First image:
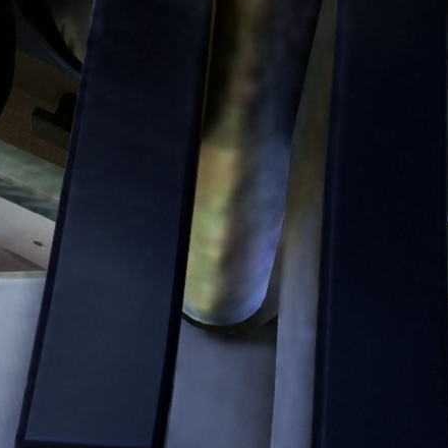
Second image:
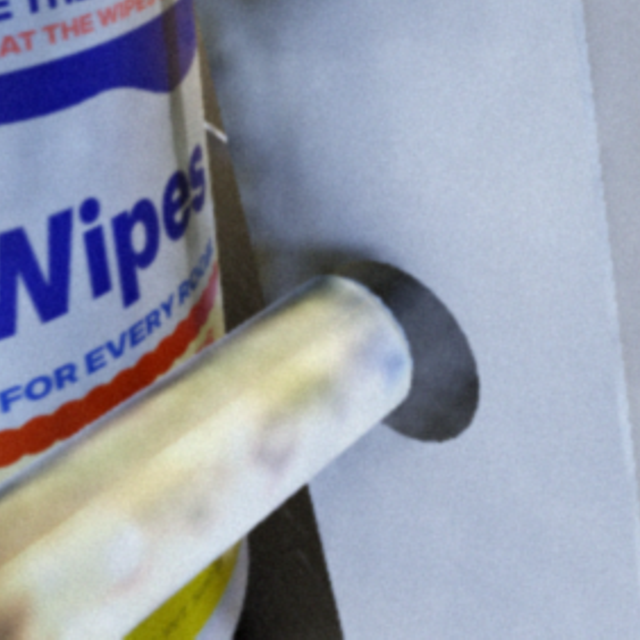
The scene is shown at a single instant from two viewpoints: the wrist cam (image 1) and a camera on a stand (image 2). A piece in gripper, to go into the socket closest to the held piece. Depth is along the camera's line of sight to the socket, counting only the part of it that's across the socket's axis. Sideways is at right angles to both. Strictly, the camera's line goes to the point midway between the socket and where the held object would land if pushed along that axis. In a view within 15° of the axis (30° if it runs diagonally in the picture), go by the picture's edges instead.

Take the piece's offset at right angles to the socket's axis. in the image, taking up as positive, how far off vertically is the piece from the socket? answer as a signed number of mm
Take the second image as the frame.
+2.6 mm
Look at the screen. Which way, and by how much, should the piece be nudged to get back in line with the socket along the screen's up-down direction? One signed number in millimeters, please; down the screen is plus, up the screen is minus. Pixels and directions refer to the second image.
+2.6 mm
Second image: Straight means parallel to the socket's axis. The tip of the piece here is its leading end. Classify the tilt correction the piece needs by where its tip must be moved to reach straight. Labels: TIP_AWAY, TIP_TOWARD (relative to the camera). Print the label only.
TIP_AWAY
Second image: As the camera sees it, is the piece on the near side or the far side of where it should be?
the near side
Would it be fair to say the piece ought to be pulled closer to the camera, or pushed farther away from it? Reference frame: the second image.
pushed
